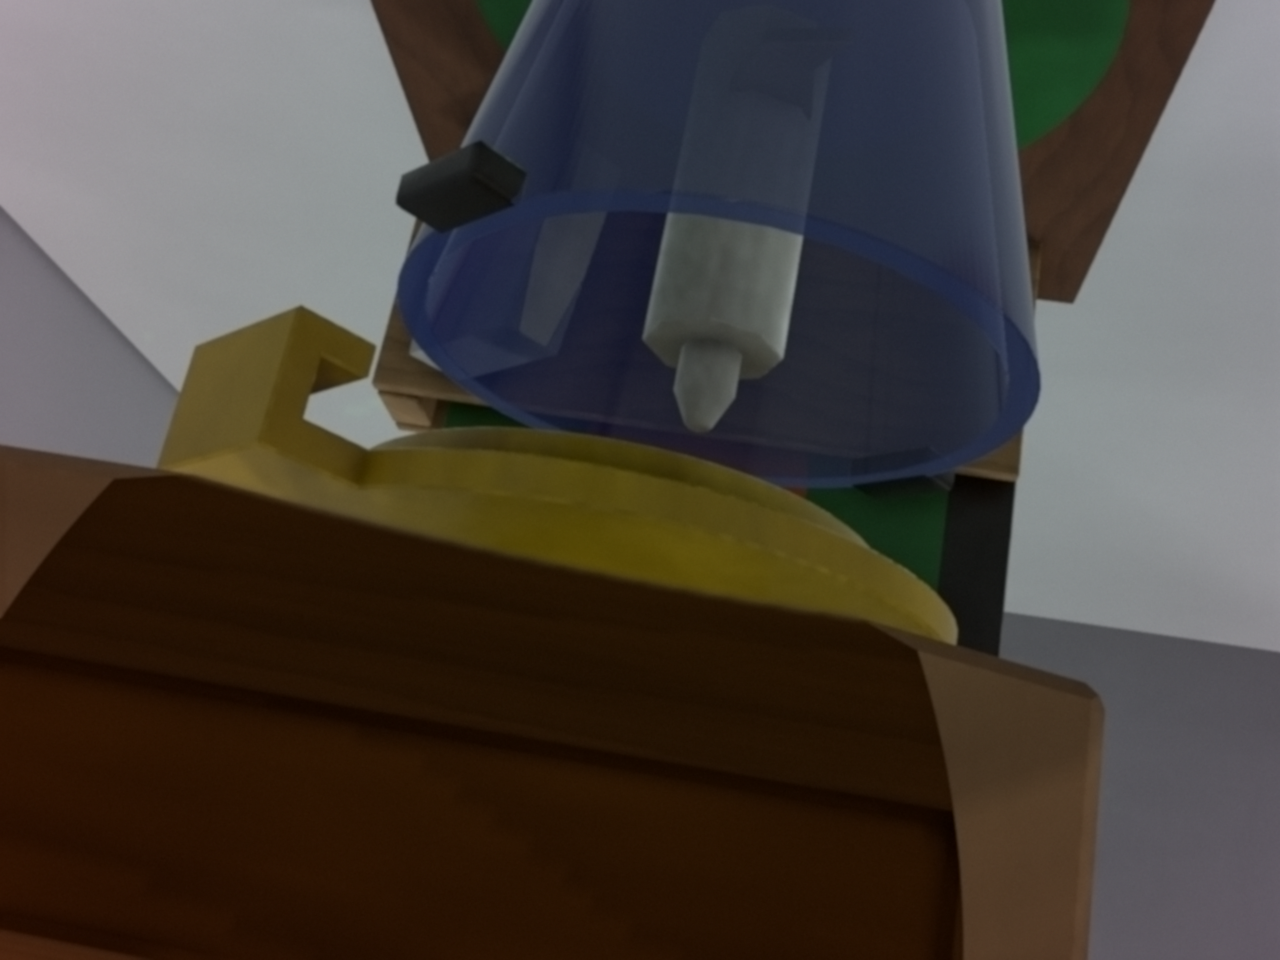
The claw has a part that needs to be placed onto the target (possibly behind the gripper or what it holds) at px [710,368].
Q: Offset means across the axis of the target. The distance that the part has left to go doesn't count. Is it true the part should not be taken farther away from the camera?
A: No
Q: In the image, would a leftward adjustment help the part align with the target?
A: No
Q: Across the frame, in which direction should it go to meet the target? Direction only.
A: right
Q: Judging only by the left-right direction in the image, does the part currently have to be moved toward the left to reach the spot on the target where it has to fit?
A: No
